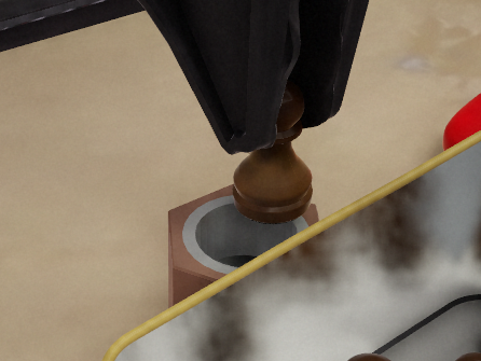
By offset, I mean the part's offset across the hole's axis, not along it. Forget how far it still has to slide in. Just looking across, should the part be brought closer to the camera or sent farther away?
closer

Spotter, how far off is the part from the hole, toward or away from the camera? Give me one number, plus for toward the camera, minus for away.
-5.7 mm

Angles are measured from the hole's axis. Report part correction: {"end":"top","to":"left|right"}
{"end":"top","to":"right"}

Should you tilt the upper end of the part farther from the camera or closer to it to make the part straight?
closer

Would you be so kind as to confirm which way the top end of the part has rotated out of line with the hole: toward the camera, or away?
Away

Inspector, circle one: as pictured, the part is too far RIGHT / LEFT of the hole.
Right

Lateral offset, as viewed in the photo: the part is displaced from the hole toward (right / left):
Right
